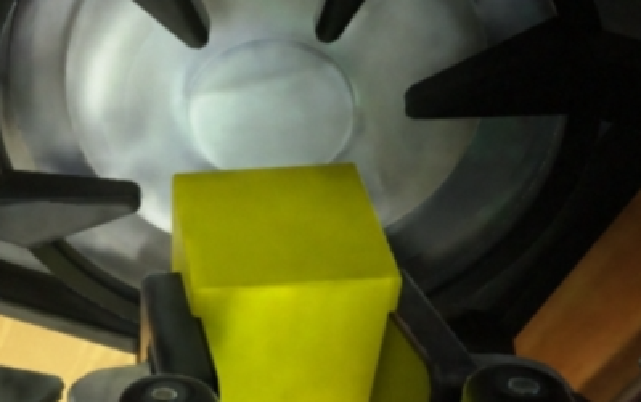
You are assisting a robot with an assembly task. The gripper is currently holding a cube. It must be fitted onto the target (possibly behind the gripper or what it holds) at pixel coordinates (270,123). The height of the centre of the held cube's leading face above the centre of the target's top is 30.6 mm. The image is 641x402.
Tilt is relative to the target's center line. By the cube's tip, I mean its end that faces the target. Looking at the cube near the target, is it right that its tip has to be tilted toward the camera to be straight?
Yes
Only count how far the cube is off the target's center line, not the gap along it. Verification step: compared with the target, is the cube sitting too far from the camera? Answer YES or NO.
YES
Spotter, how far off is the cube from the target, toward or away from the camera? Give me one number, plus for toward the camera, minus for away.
-2.1 mm
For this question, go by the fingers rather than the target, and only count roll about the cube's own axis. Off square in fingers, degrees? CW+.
-2°
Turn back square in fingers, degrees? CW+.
+2°
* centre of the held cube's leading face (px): [258, 238]
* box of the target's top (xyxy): [191, 53, 351, 186]
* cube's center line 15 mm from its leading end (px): [273, 297]
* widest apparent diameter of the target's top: 160 px
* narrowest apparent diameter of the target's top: 132 px
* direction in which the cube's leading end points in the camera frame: [-0.04, -0.66, 0.75]
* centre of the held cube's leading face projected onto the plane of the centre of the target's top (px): [260, 132]
